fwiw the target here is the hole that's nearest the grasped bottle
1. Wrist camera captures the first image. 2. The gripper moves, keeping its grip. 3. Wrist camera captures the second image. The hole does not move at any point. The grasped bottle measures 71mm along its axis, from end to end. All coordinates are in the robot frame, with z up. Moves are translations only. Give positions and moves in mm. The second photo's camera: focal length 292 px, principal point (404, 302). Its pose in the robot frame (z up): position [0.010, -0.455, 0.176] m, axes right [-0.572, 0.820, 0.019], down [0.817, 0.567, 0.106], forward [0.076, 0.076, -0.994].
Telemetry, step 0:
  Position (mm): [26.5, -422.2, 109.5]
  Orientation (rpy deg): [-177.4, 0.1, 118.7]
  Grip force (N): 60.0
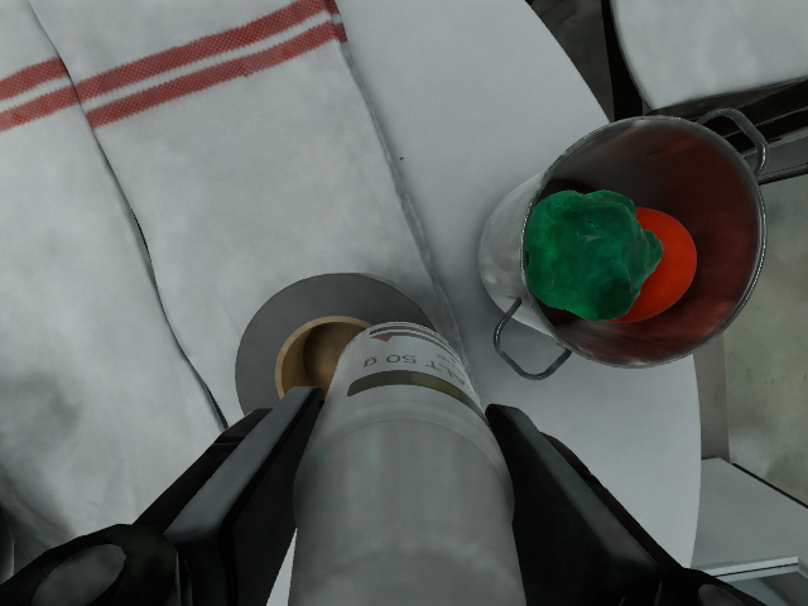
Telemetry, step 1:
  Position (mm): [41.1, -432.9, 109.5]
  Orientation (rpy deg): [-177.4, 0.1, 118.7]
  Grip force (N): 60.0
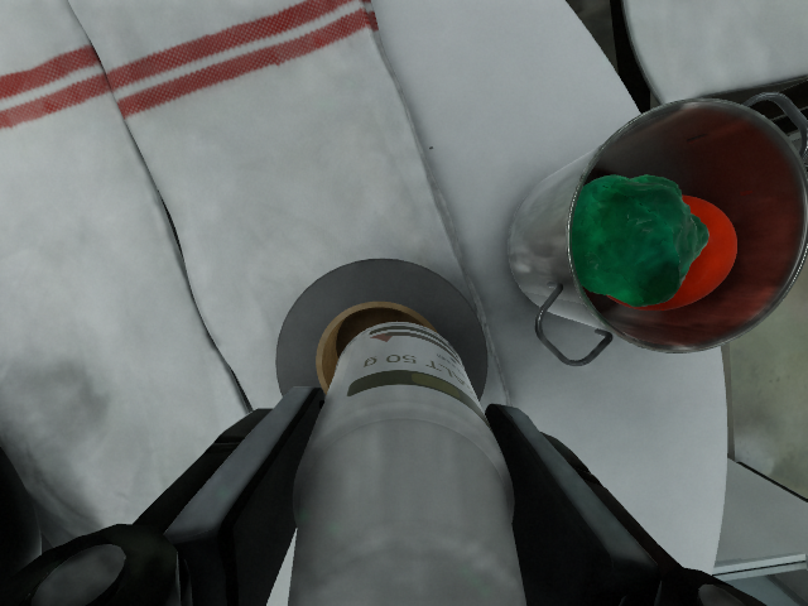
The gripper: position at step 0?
[26.5, -422.2, 109.5]

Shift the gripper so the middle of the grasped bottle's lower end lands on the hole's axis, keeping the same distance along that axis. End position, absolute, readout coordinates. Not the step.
[45.8, -438.9, 109.5]

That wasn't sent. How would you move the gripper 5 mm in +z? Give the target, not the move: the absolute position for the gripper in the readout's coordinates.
[41.1, -432.9, 114.5]
